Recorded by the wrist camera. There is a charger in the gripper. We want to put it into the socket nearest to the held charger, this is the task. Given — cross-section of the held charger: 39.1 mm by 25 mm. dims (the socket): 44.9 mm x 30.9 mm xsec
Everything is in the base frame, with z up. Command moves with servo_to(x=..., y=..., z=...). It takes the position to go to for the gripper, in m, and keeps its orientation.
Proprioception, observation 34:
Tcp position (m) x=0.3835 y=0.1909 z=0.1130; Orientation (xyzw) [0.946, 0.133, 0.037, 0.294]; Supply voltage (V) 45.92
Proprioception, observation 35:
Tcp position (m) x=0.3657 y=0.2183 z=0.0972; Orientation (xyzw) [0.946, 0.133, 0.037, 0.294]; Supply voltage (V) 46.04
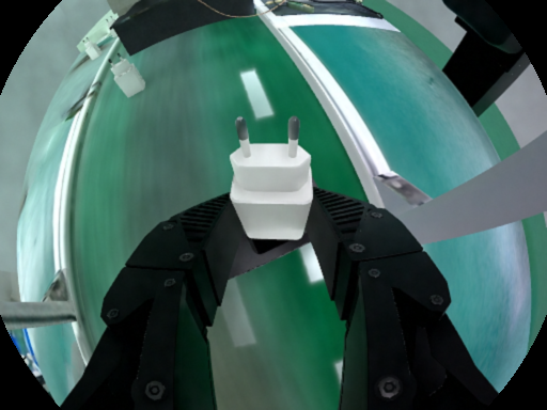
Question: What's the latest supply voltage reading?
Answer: 46.04 V
